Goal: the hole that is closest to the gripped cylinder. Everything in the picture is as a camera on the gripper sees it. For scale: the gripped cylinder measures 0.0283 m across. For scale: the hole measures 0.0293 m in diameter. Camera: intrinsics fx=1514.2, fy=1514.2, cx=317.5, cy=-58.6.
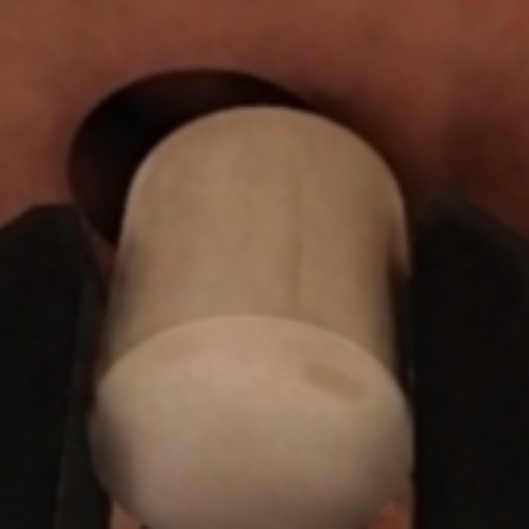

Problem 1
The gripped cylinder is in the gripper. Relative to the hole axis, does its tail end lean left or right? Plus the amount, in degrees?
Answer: 2 degrees left
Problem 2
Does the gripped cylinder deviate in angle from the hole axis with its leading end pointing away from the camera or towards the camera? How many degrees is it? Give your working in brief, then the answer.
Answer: Leading end at (265, 217)
30 mm back along its center line: (251, 443)
If it were straight, that would be at (259, 467)
The difference has a component of 21.6 px towards the camera
At about 7.42 px/mm, that's 21.6 / 7.42 = 2.9 mm
Its tail end leans asin(2.9 / 30) = 6° that way, so its leading end points away from the camera
Final answer: 6 degrees away
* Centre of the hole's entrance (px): (206, 176)
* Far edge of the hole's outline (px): (203, 274)
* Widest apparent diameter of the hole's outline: 278 px
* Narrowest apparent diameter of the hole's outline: 204 px
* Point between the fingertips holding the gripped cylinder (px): (256, 262)
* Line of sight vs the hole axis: 43 degrees
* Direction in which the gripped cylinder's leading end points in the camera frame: [0.01, -0.48, 0.88]
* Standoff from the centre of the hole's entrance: 5.9 mm
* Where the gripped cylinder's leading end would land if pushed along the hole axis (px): (266, 178)
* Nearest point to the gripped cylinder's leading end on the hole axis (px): (203, 216)
